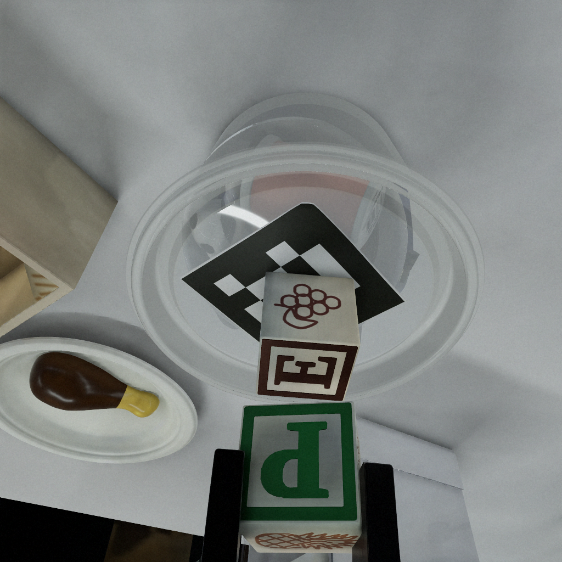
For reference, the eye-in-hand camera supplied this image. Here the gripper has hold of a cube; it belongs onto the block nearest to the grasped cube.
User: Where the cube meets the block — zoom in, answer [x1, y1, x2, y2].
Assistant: [200, 212, 550, 562]
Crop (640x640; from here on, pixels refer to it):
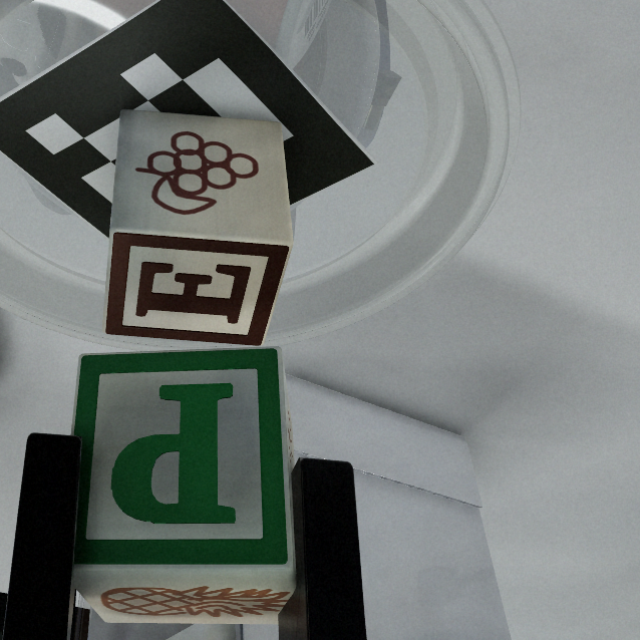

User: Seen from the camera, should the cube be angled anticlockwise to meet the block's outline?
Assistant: No

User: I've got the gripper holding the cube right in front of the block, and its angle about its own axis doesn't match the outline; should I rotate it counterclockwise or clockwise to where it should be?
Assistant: Rotate it 14° clockwise.

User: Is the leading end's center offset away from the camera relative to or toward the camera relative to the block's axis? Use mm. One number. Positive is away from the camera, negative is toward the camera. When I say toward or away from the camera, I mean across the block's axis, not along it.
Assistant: 0.4

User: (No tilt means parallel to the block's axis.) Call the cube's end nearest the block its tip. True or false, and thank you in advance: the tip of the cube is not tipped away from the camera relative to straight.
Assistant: True

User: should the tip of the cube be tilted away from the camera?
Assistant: yes

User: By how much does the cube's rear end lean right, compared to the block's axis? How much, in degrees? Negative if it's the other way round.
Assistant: -1

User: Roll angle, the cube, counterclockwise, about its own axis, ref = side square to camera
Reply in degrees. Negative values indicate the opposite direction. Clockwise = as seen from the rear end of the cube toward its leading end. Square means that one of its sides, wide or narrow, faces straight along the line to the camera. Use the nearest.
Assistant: 8

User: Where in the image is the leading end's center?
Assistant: (191, 390)

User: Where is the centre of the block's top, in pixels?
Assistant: (192, 293)

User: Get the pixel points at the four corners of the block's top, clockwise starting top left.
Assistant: (108, 229), (295, 244), (264, 349), (100, 336)

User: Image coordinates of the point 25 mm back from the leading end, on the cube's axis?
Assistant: (189, 563)

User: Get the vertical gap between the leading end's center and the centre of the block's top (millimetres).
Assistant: 18.2 mm

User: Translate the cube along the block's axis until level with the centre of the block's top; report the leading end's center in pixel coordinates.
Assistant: (192, 295)

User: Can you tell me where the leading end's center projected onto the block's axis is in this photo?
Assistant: (191, 389)
